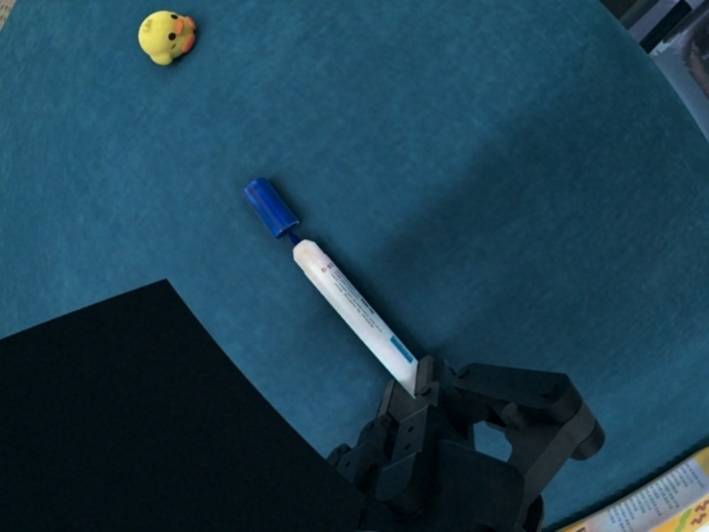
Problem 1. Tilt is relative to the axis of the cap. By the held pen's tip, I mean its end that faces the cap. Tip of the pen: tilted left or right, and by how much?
Left by 3°

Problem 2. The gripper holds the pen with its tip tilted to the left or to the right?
The tip is tilted to the left.

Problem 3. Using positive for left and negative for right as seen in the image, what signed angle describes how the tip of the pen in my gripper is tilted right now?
3°
